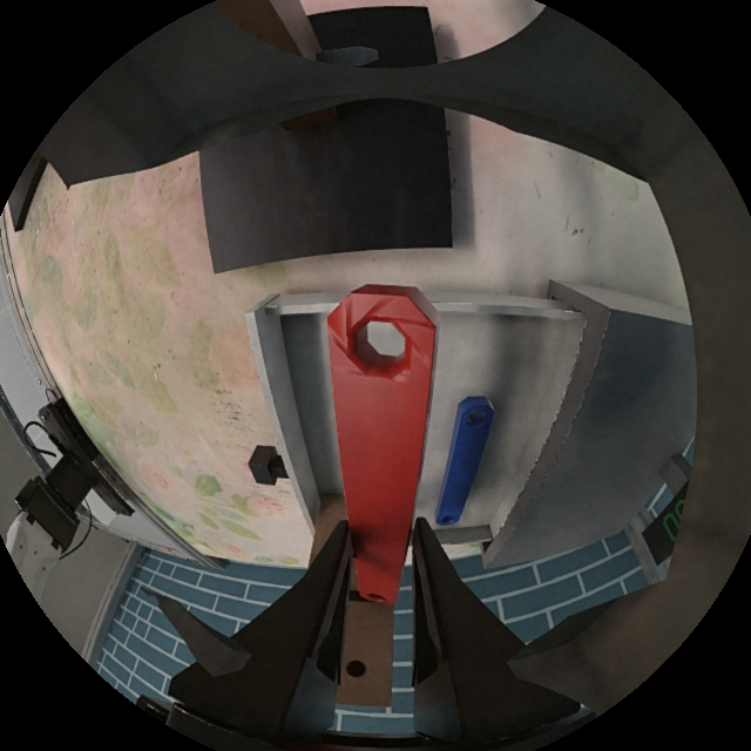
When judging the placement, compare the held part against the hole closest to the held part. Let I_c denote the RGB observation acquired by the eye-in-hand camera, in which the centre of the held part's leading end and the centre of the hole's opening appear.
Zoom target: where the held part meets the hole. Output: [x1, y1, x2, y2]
[310, 490, 460, 640]
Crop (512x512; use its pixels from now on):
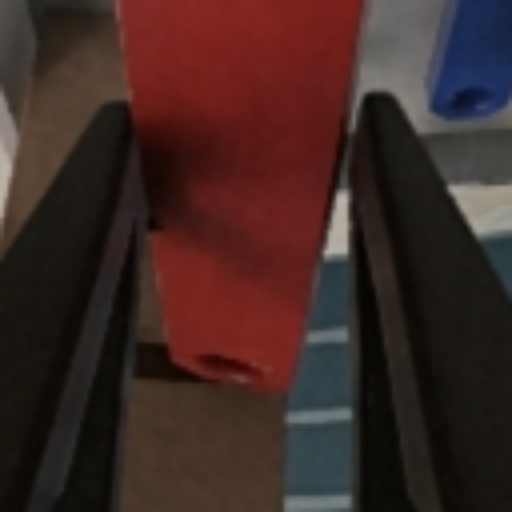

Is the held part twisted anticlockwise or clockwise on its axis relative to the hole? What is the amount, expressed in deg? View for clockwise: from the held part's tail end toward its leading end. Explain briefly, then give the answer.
Across its leading end, its midline runs from x=200, y=350 to x=275, y=370
Matched to the hole, that would run from x=198, y=359 to x=277, y=361
So it's rolled about 15° clockwise
Answer: Clockwise, 15°

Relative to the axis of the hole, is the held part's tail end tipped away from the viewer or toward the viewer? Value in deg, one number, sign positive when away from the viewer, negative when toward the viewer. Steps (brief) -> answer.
Leading end at x=237, y=361
50 mm back along its center line: x=241, y=251
If it were straight, that would be at x=233, y=262
The difference has a component of 10.0 px away from the viewer
At about 7.08 px/mm, that's 10.0 / 7.08 = 1.4 mm
Its tail end leans asin(1.4 / 50) = 2° that way, so its leading end points toward the viewer
Answer: 2

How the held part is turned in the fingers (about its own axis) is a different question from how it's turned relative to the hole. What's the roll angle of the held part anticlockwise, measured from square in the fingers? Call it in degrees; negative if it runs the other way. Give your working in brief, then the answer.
Across its leading end, its midline runs from x=200, y=350 to x=275, y=370
Square in the fingers, that would run from x=198, y=359 to x=277, y=361
So it's rolled about 15° clockwise
Answer: -15

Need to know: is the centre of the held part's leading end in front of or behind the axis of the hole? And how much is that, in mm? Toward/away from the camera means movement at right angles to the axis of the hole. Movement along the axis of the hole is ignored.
In front, 4.7 mm
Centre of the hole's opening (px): x=176, y=354
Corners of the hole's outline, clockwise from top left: x=117, y=323, x=240, y=330, x=237, y=384, x=111, y=377
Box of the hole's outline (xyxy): [111, 323, 240, 384]
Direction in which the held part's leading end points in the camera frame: [0.00, 0.88, 0.47]
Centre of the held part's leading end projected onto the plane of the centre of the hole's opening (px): x=238, y=370
